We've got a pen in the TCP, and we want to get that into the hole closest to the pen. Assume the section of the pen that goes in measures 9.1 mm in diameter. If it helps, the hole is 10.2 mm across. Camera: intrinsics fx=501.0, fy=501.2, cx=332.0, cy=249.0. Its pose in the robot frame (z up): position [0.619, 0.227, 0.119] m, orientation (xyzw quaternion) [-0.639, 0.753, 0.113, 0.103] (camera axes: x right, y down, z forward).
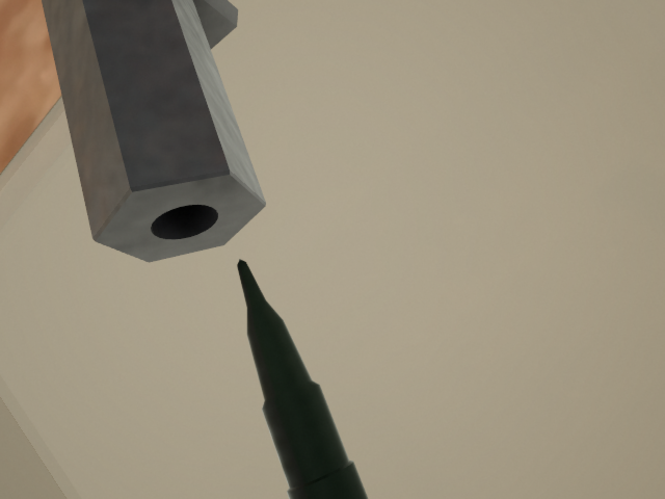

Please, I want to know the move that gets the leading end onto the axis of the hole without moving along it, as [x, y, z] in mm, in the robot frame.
[0.7, 3.6, 6.6]
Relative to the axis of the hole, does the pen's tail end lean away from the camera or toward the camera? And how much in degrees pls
3.2° away
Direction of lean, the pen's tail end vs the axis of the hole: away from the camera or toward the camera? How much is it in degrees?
3.2° away
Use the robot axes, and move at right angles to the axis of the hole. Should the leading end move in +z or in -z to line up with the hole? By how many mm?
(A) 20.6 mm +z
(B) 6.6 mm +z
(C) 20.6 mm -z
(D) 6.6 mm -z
B
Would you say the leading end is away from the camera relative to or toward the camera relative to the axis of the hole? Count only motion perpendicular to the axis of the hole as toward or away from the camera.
Away
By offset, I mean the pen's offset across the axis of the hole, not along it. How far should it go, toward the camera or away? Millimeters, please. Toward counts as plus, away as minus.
+4.2 mm
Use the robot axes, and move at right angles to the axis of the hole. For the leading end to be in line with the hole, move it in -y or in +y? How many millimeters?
3.6 mm +y
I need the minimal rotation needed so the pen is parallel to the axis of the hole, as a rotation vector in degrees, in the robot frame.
[-1, 4, 0]
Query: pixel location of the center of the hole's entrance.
(185, 222)
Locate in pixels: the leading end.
(239, 258)
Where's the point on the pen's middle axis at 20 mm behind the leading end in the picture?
(283, 377)
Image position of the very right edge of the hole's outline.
(218, 213)
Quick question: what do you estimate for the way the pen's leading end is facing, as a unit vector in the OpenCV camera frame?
[-0.38, -0.88, 0.28]
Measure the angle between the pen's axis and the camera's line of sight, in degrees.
70.7
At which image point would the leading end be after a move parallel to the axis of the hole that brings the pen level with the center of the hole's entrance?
(228, 223)
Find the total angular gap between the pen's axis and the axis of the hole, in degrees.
4.0
